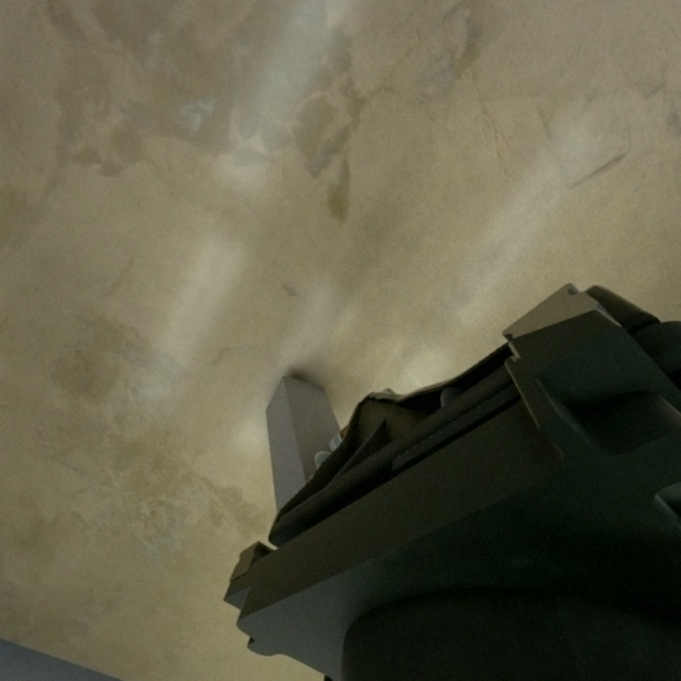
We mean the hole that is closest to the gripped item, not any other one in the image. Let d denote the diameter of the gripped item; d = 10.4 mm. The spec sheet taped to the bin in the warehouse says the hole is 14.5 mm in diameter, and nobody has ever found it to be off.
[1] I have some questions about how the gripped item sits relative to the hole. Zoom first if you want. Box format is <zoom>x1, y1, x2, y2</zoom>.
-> <zoom>280, 410, 380, 510</zoom>
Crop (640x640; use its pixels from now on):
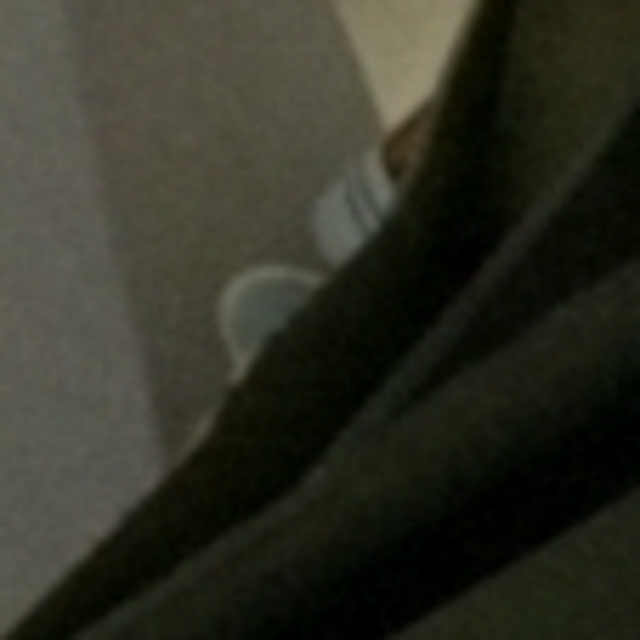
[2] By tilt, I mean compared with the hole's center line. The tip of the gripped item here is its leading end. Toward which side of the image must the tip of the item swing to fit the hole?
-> Right
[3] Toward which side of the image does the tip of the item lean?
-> Left
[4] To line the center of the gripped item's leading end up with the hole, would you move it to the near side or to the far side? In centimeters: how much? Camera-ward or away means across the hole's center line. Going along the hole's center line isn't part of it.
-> Near side, 0.7 cm
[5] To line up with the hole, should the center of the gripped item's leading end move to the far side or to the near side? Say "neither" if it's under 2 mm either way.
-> Near side
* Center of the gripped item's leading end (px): (359, 254)
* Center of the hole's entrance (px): (315, 347)
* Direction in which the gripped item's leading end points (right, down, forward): [-0.65, 0.71, 0.27]
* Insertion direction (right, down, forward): [-0.45, 0.85, 0.29]
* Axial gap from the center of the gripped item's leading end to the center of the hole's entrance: 0.5 cm
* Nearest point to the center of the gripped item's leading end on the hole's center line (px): (341, 302)
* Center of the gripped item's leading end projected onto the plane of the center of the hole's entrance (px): (333, 297)
